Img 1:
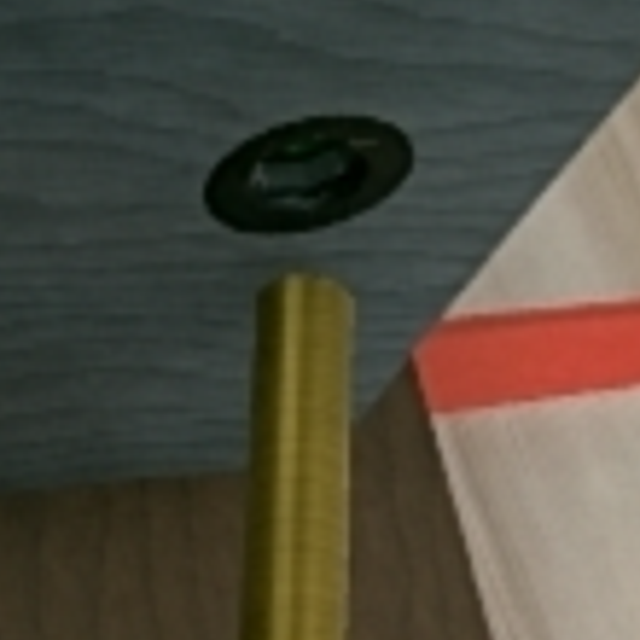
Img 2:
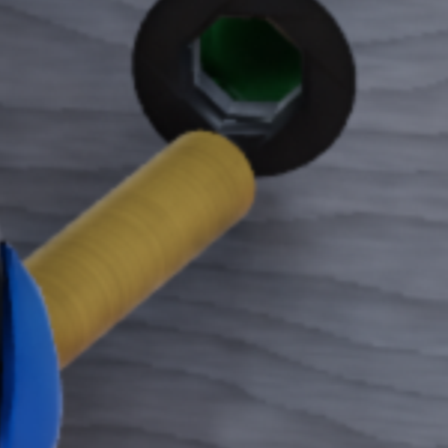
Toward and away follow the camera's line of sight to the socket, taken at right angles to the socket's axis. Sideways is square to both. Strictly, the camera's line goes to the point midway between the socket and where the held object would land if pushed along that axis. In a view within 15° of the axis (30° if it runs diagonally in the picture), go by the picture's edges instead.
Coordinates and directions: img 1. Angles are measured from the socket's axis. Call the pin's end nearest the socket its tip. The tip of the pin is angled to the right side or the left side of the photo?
It is angled to the right side.

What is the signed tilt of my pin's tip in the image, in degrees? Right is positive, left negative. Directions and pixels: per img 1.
12°

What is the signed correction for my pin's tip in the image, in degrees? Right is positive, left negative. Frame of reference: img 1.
-12°

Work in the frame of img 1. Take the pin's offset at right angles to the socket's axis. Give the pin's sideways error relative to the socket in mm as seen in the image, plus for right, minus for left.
-2.8 mm

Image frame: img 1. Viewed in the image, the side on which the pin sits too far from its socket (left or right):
Left

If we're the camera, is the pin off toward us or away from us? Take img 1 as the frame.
away from us

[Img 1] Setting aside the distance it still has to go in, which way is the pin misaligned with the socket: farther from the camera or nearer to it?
Farther

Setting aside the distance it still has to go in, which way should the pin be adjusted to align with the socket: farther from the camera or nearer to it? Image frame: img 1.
Nearer

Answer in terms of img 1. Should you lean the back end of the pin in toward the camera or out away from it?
away
